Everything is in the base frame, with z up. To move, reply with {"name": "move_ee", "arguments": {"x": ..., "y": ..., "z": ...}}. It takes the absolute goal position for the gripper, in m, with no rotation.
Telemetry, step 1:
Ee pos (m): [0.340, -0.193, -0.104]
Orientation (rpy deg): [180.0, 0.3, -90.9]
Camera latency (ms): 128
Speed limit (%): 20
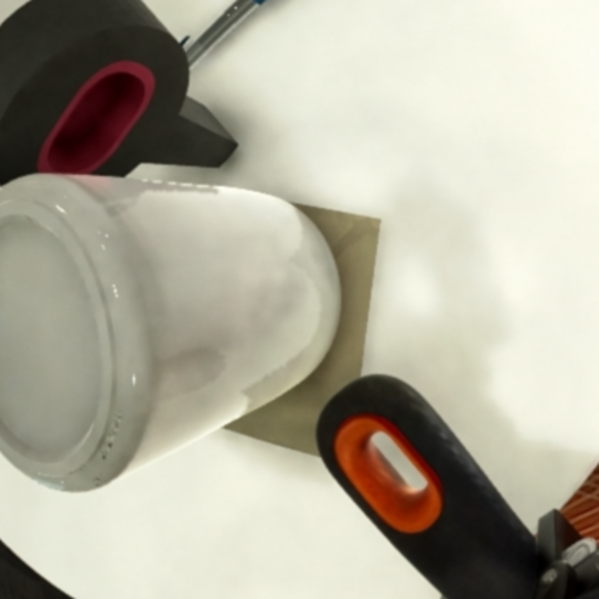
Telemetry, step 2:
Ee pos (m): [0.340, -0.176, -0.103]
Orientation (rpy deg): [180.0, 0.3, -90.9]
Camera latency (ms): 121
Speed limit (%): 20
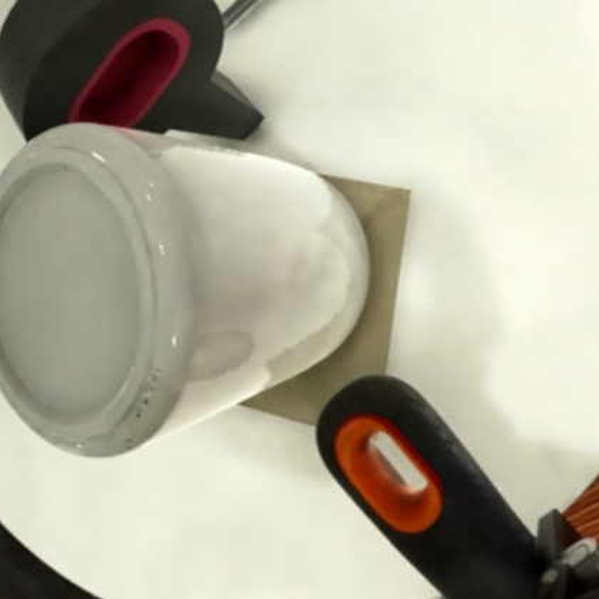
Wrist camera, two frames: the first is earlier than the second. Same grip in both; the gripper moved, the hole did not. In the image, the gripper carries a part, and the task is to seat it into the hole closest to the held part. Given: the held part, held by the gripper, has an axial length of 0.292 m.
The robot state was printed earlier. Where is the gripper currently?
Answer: [0.340, -0.176, -0.103]
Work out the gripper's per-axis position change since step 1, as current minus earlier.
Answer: [0.000, 0.017, 0.001]
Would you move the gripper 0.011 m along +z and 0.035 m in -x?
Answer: {"name": "move_ee", "arguments": {"x": 0.305, "y": -0.176, "z": -0.092}}
